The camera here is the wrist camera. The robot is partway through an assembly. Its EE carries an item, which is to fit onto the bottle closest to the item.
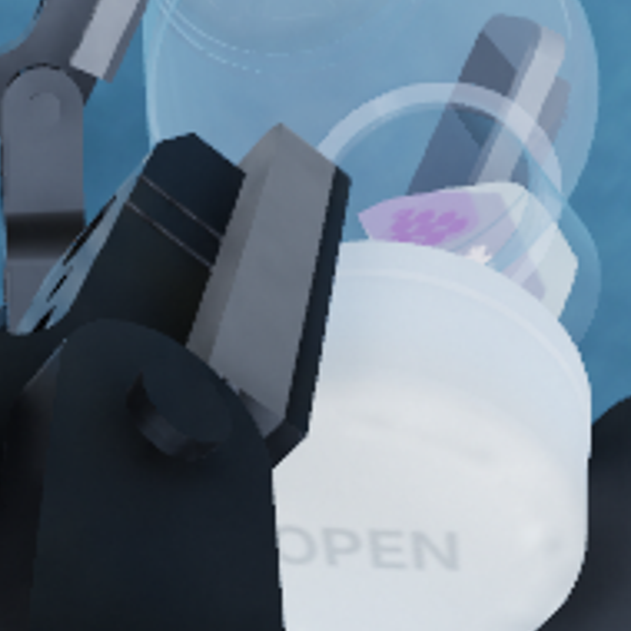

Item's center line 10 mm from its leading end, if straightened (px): (416, 475)
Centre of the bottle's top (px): (434, 216)
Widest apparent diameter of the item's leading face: 397 px
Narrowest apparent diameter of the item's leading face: 296 px
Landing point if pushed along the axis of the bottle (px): (325, 218)
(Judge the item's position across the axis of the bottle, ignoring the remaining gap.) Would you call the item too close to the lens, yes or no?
Yes
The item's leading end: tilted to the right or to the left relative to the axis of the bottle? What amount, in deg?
19 degrees right
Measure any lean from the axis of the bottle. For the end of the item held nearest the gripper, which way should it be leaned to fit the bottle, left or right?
right
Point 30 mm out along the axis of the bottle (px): (510, 362)
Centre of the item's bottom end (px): (390, 403)
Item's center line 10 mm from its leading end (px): (375, 484)
